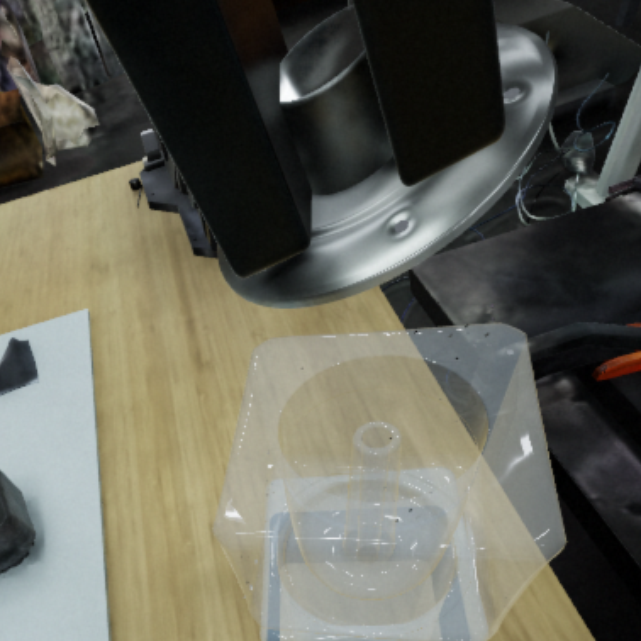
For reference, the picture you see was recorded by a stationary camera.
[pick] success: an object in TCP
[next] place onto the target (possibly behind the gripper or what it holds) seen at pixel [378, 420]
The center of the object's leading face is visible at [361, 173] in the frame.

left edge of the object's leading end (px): [222, 239]
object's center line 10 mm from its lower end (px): [323, 53]
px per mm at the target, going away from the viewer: 4.7
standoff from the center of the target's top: 34.5 mm
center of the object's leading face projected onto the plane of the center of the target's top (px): [353, 433]
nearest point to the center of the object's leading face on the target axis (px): [400, 154]
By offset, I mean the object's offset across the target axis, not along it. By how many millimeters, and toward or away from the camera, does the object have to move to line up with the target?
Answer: 2.7 mm away from the camera.
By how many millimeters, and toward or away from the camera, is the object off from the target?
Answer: 2.7 mm toward the camera.
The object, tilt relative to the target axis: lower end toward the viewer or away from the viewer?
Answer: away
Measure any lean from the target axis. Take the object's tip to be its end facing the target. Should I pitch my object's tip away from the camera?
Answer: No.
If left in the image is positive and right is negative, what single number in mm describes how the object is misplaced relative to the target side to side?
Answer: +3.6 mm
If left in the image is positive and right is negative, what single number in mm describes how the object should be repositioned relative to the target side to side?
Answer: -3.6 mm
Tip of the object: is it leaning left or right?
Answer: Right.
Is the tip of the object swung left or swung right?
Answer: It's swung right.
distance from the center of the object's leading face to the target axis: 4.5 mm
